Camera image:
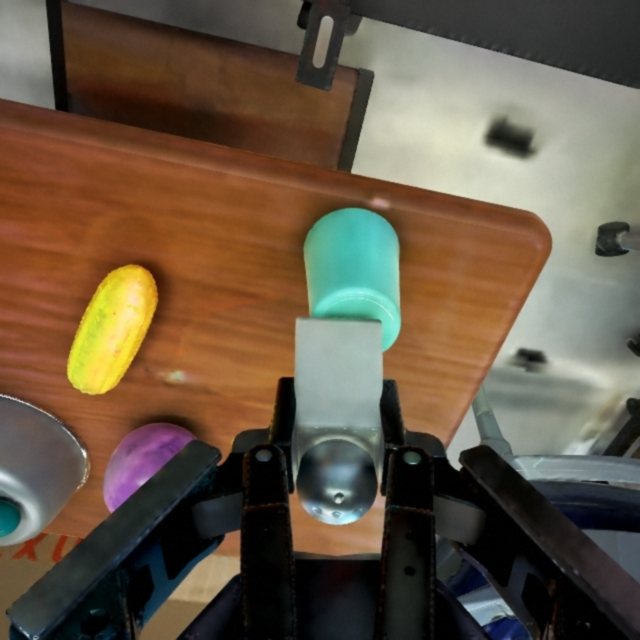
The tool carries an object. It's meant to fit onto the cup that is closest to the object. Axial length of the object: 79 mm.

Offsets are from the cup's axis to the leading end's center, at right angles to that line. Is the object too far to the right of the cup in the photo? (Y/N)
N
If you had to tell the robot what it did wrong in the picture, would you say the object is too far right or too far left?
I'd say it's too far left.
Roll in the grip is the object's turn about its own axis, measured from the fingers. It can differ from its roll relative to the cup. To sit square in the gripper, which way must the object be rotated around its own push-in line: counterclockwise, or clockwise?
It must be rotated counterclockwise, by 1.7 degrees.
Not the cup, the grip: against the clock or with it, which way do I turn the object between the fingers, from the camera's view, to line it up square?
against
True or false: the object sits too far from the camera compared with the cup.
True
